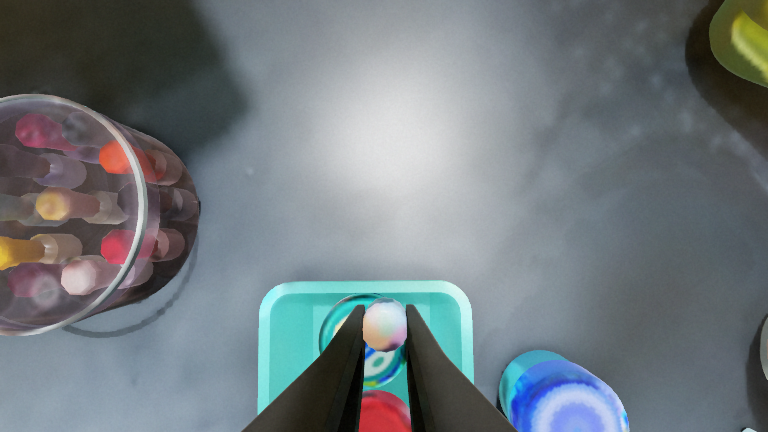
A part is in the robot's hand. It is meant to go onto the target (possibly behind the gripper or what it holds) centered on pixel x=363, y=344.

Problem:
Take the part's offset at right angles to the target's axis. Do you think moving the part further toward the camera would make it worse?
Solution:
Yes
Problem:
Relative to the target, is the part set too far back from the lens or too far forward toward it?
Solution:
Too far forward toward the lens, 10.8 mm.
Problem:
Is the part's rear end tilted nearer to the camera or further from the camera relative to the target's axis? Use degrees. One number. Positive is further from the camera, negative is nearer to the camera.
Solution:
0.9
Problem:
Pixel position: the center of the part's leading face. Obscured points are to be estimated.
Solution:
[385, 318]
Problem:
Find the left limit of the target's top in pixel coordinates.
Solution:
[318, 337]
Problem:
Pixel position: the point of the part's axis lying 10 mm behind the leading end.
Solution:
[384, 327]
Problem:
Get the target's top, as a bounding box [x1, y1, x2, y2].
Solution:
[318, 298, 408, 390]
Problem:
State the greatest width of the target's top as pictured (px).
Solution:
93 px
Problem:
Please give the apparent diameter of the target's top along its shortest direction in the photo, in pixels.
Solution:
90 px
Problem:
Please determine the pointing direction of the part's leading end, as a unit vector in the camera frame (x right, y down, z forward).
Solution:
[0.03, 0.04, 1.00]
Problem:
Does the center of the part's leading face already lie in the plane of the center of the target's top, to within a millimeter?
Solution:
yes
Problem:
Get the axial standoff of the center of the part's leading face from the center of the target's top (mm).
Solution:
0.4 mm
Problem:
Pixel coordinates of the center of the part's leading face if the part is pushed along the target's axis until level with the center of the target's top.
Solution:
[385, 318]
